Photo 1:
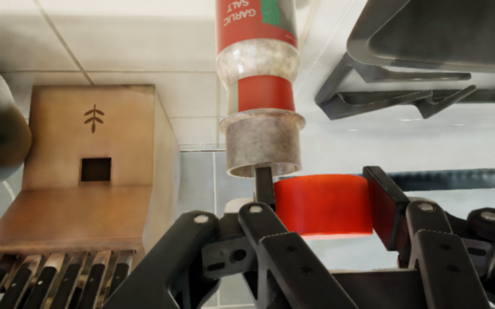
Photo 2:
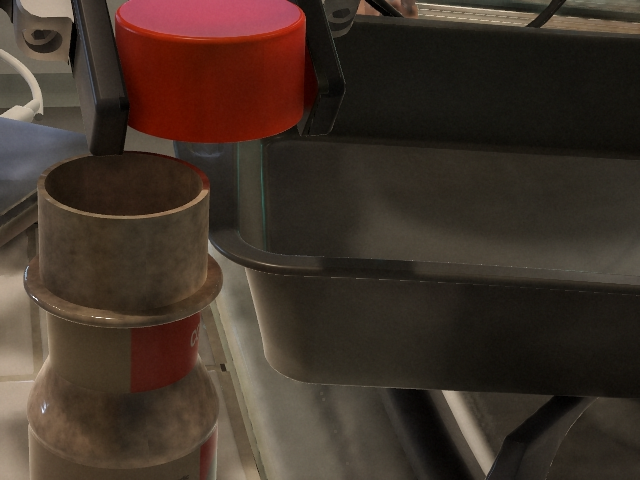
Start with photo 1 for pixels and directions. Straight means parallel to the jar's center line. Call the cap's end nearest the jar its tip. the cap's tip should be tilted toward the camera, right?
yes

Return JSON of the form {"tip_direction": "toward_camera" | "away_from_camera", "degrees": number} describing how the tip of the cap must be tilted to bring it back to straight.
{"tip_direction": "toward_camera", "degrees": 2}

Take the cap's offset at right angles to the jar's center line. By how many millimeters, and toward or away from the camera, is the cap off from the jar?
11.3 mm toward the camera.

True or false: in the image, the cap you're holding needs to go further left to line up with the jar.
True

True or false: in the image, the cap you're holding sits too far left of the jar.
False
